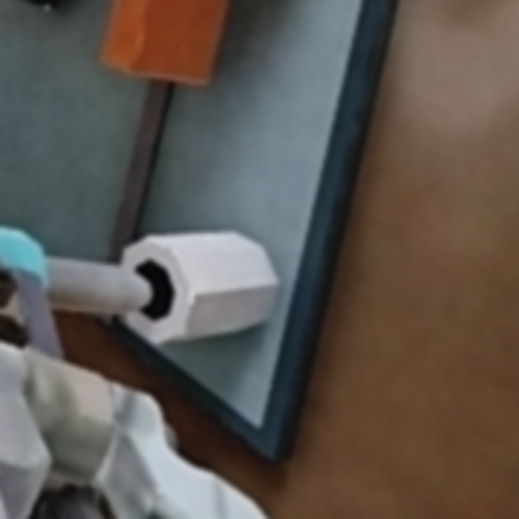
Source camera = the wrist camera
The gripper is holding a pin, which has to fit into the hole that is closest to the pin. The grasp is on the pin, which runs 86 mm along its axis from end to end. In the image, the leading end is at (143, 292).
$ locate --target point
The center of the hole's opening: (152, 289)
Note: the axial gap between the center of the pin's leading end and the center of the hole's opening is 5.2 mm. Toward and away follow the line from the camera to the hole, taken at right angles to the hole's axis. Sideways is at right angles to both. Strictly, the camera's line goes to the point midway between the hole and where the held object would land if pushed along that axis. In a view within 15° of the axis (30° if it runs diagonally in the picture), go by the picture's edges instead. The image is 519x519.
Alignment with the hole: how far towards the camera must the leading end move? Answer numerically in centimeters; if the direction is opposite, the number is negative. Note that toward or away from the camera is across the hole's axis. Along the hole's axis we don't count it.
-0.17
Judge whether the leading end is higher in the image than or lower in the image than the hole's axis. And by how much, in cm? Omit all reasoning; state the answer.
0.03 cm lower
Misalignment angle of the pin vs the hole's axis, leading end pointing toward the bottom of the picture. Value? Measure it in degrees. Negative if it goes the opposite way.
7
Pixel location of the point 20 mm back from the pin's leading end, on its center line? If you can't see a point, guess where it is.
(86, 286)
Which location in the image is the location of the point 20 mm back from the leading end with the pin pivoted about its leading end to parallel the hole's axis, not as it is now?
(83, 299)
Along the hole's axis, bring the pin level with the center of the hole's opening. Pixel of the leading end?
(157, 290)
